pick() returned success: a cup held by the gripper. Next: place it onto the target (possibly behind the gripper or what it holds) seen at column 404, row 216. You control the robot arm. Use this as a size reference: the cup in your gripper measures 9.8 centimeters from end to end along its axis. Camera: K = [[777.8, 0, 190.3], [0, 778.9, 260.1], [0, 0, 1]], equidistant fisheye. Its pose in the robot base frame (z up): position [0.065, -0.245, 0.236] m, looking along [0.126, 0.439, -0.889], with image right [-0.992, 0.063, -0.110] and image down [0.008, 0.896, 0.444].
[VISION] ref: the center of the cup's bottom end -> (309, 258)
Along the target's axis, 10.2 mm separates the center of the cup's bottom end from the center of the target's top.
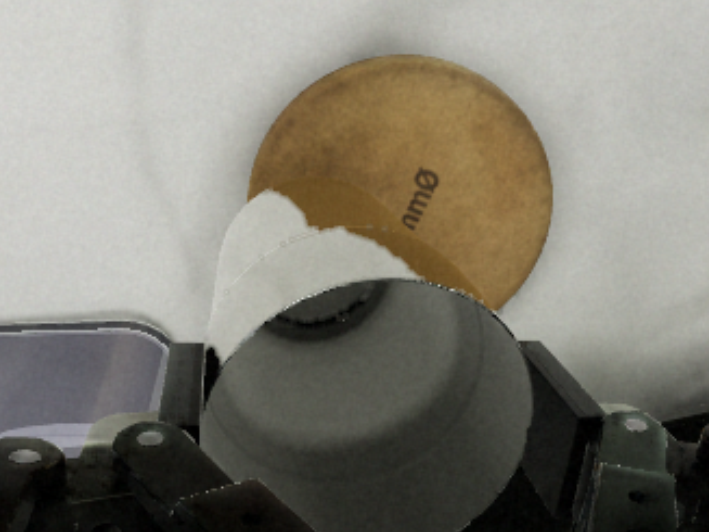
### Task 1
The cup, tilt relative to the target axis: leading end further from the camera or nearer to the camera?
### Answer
Further

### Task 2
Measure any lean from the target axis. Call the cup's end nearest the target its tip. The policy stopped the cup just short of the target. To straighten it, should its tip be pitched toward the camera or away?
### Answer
Its tip should be pitched toward the camera.

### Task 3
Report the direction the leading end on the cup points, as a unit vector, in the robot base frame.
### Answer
[0.10, 0.09, -0.99]

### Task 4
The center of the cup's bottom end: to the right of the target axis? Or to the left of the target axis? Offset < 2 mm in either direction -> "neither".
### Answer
Left

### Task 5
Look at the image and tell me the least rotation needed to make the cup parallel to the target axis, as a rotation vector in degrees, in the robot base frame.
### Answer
[-5, 6, 0]

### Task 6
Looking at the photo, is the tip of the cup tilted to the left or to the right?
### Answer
To the left.

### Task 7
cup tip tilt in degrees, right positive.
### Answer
-7

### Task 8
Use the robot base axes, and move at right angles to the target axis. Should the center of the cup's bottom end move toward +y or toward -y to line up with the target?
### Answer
-y

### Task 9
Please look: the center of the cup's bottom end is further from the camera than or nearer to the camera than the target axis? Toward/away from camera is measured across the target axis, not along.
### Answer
Further

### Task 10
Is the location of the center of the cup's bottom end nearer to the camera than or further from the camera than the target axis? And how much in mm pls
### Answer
2.7 mm further
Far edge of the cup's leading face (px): (324, 326)
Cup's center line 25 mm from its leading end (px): (320, 290)
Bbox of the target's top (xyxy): [247, 61, 552, 350]
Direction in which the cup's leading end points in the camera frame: [0.01, -0.36, 0.93]
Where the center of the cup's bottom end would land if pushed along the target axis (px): (308, 244)
